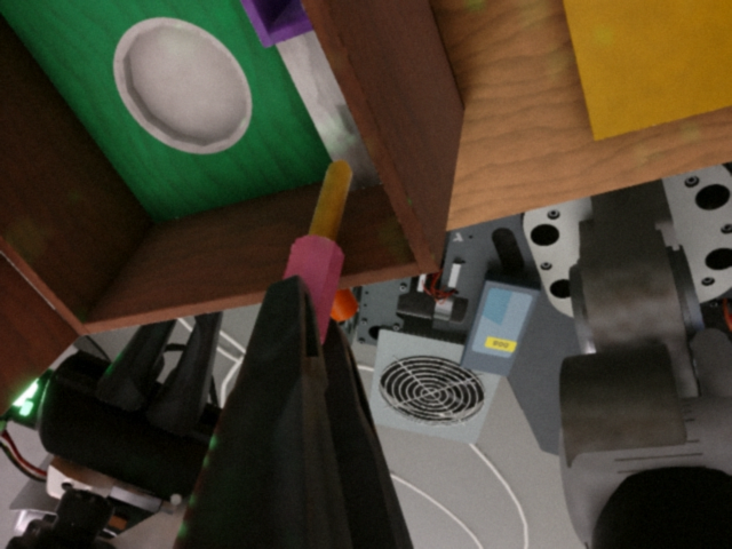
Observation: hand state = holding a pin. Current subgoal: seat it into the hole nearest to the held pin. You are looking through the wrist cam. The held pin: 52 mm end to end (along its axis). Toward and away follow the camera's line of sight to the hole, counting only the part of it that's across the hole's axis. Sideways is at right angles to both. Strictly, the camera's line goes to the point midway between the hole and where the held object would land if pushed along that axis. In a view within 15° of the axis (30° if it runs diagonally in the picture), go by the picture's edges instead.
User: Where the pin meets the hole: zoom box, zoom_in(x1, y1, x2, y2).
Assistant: zoom_in(240, 70, 450, 280)
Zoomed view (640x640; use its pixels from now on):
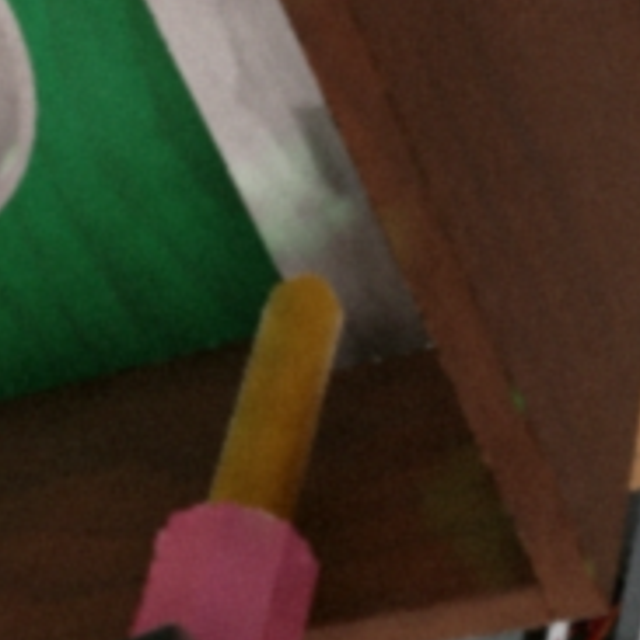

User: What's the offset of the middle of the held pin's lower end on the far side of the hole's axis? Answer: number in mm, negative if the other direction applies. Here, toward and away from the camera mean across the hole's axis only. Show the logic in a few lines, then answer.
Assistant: Leading end at (311, 286), hole at (362, 140)
Gap along the axis ≈ 7.8 mm
Pushed straight in, it lands at (331, 237)
Its miss has a component of 101.3 px further from the camera
Scale that way ≈ 10.57 px/mm
Offset = 101.3 / 10.57 = 9.6 mm
Answer: 9.6

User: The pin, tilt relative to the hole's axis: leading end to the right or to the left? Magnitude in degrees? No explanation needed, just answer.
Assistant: 5 degrees left

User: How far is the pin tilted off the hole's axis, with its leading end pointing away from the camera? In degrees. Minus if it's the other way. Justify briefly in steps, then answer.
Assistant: Leading end at (311, 286)
30 mm back along its center line: (235, 562)
If it were straight, that would be at (216, 514)
The difference has a component of 40.5 px further from the camera
At about 10.49 px/mm, that's 40.5 / 10.49 = 3.9 mm
Its tail end leans asin(3.9 / 30) = 7° that way, so its leading end points nearer to the camera
Answer: -7
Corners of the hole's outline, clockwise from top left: (296, 109), (390, 80), (428, 171), (336, 197)
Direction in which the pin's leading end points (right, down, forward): [0.15, -0.77, 0.62]
